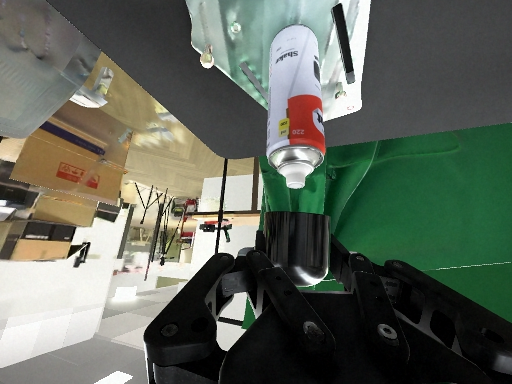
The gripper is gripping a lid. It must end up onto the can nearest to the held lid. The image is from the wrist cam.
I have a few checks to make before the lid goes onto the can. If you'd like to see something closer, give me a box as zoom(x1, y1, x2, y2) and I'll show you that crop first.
zoom(220, 150, 360, 290)
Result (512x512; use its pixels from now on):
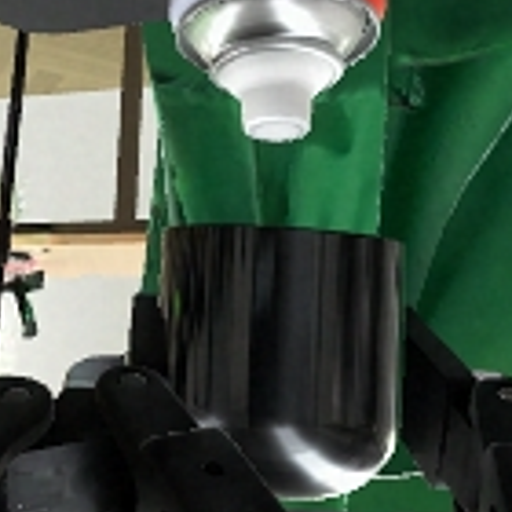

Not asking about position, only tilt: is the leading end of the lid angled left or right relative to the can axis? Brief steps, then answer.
Leading end at [280, 237]
50 mm back along its center line: [270, 471]
If it were straight, that would be at [284, 478]
The difference has a component of 13.9 px left
At about 4.88 px/mm, that's 13.9 / 4.88 = 2.8 mm
Its rear end leans asin(2.8 / 50) = 3° that way, so its leading end points right
Answer: right

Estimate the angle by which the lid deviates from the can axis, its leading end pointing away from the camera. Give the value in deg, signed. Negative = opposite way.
-6

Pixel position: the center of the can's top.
[276, 131]

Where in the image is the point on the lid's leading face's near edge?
[279, 225]

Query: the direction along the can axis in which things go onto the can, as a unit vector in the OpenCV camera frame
[0.05, -0.95, 0.30]

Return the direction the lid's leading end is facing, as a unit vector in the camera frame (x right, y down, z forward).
[0.08, -0.98, 0.19]

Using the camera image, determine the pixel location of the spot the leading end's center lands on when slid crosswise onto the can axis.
[278, 237]

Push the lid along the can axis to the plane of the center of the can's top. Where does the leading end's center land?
[278, 131]
